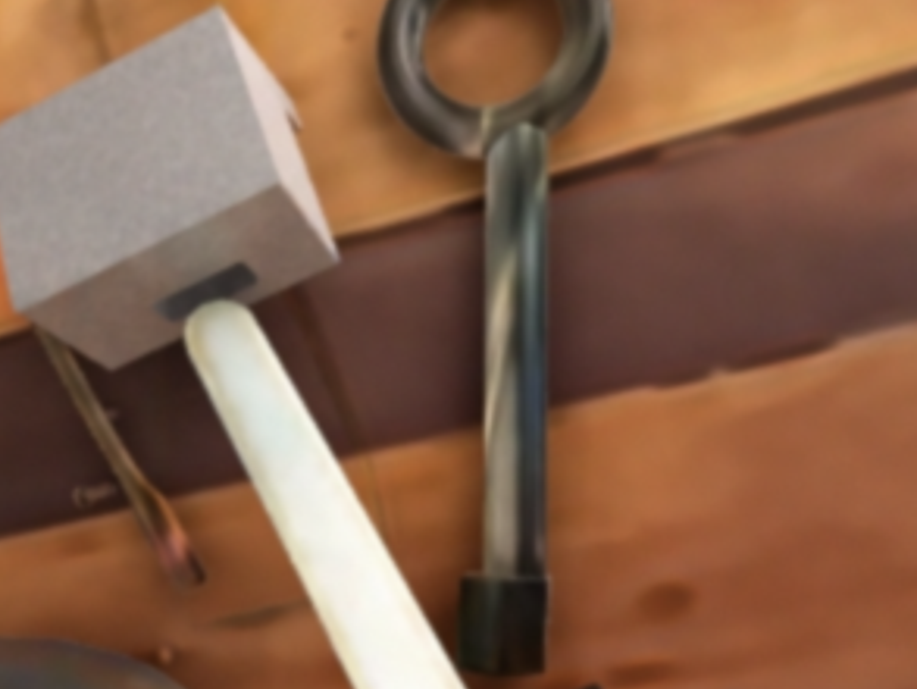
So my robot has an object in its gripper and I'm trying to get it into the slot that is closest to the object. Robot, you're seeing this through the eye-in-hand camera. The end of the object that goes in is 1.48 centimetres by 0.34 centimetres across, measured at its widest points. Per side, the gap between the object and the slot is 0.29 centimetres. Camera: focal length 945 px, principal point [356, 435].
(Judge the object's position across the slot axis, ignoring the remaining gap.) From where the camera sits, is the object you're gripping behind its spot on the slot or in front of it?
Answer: In front
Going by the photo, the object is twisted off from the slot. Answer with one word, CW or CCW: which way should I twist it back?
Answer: CCW
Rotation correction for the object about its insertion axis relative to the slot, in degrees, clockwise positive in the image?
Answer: -19
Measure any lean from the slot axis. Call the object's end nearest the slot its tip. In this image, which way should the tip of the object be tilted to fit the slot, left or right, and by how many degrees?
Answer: Right, 11 degrees
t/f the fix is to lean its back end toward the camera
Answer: true
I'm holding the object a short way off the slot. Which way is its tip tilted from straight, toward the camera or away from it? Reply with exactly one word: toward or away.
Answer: toward
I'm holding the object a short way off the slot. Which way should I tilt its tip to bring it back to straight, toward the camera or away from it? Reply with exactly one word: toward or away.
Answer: away
